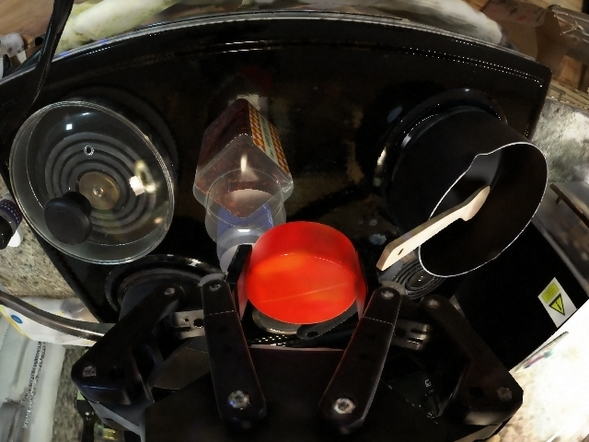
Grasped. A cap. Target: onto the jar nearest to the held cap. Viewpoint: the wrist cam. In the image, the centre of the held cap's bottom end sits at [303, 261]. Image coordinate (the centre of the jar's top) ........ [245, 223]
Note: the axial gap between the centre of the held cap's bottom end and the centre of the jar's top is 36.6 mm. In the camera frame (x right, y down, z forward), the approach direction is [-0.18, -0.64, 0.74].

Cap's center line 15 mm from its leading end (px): [302, 282]
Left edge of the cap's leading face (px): [252, 263]
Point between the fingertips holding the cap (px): [303, 260]
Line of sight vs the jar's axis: 40.8°
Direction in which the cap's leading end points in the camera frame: [0.06, -0.60, 0.80]
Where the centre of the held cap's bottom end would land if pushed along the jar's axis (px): [291, 218]
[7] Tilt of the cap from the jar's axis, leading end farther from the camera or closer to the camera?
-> Farther
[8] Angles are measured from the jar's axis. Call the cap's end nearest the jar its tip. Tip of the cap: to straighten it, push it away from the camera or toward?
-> Toward
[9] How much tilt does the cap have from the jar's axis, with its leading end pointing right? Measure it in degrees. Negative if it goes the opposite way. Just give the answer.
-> 13.6
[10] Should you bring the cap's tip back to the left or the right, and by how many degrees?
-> The left, 13.6°
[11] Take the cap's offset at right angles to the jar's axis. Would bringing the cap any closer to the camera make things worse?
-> No
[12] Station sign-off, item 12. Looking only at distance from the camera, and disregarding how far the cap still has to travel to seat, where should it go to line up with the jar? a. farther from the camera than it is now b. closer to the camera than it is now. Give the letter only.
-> b
